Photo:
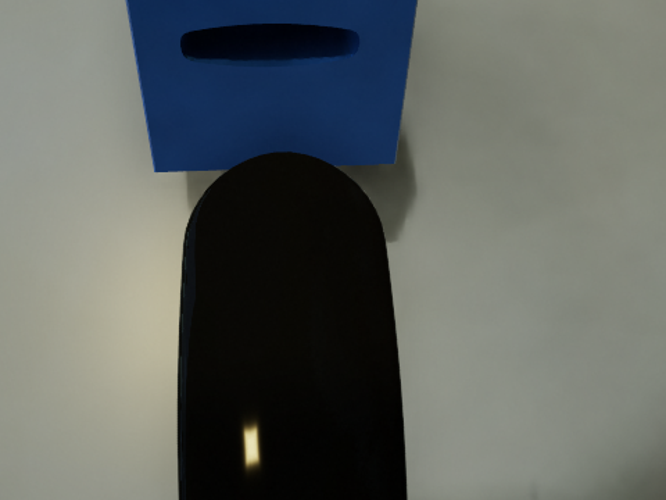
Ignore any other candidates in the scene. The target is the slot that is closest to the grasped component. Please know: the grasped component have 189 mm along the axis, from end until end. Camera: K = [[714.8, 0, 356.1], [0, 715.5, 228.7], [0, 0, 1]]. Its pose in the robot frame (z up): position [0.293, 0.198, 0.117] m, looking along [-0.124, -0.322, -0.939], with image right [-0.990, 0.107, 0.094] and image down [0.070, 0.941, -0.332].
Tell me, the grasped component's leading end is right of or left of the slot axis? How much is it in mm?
0.1 mm right
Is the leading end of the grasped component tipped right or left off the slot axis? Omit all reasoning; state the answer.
Right
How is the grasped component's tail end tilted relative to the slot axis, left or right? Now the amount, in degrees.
4° left
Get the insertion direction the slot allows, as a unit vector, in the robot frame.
[0.00, -0.90, -0.44]
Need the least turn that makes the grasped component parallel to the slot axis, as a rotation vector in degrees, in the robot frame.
[22, -1, 3]
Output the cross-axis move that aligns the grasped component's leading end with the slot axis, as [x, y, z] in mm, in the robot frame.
[0.1, 0.0, 0.0]
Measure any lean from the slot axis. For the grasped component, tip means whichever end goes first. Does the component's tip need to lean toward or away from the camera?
It needs to lean away from the camera.
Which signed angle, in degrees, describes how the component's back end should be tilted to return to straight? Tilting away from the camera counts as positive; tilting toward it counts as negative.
-22°
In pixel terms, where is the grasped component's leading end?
(284, 156)
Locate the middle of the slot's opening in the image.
(271, 45)
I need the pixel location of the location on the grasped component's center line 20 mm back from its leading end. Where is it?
(289, 349)
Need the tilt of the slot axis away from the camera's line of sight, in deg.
30
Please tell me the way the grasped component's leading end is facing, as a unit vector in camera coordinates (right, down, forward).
[-0.06, -0.92, 0.40]
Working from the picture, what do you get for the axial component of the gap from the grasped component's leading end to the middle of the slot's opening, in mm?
21.9
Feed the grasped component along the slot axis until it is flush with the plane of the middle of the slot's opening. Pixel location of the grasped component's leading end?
(272, 45)
